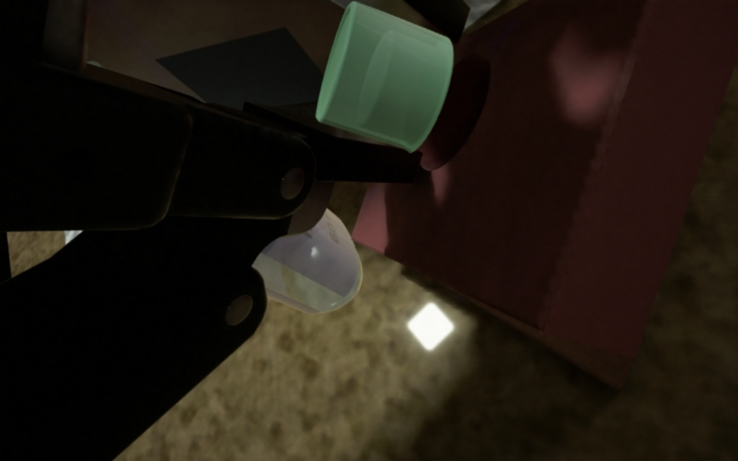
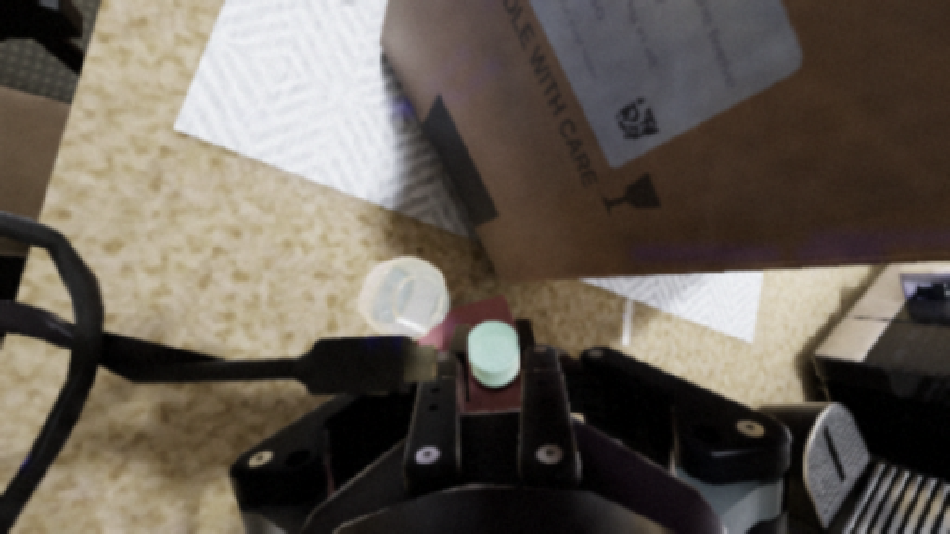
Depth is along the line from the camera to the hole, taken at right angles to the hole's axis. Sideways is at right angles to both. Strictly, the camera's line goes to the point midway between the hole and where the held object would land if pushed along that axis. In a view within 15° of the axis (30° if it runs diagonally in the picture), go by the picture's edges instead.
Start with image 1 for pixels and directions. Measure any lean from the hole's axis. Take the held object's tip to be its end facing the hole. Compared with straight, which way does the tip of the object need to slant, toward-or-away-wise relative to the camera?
Away from the camera
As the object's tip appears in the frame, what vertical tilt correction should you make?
Tip tilted down
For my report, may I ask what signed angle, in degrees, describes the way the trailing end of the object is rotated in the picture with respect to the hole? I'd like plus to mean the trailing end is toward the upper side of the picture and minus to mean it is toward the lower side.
-5°
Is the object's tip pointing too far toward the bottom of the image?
No
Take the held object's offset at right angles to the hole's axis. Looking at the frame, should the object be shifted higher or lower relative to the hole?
Lower
